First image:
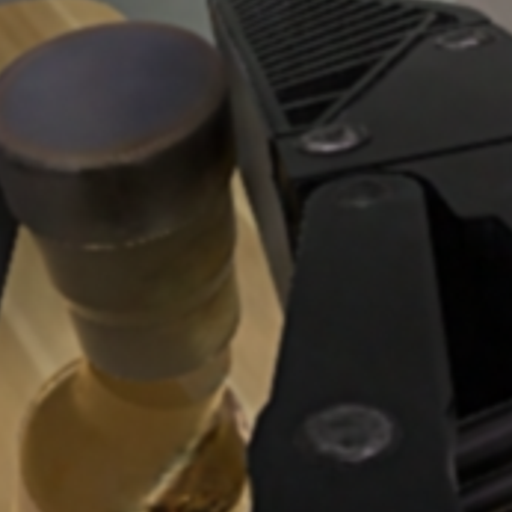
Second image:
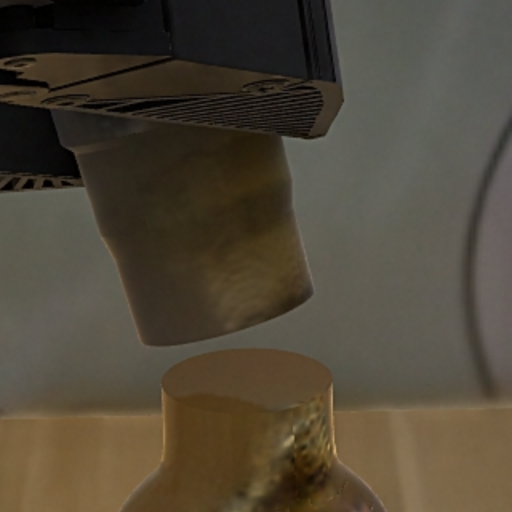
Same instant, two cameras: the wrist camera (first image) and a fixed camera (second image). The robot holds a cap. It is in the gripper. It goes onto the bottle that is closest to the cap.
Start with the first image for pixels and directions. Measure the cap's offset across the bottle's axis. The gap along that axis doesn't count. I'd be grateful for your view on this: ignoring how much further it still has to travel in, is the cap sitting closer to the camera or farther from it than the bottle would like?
closer

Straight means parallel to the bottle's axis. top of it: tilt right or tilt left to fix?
right

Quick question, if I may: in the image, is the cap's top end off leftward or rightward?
It is off 18° leftward.

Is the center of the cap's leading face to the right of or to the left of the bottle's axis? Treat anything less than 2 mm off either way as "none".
none

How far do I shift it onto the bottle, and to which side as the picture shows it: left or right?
1.2 mm to the right
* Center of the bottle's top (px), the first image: [158, 349]
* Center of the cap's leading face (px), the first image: [158, 317]
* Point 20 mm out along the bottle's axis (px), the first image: [176, 266]
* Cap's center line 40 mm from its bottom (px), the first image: [104, 115]
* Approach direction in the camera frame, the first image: [-0.14, 0.71, 0.69]
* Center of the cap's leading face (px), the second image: [227, 317]
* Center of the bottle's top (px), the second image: [246, 379]
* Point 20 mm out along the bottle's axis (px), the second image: [242, 251]
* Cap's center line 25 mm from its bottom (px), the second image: [178, 153]
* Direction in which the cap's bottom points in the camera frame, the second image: [0.29, 0.95, 0.12]
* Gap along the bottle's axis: 10.3 mm
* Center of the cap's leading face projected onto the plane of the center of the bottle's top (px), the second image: [230, 382]
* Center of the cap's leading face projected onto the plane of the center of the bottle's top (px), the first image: [149, 358]

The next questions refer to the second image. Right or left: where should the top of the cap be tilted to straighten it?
right

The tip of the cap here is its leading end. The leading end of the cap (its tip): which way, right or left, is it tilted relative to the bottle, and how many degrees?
Right, 15°

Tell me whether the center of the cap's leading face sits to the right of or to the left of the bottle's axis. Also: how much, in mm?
Left, 2.4 mm

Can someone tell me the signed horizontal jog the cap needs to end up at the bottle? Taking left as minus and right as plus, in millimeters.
+2.4 mm
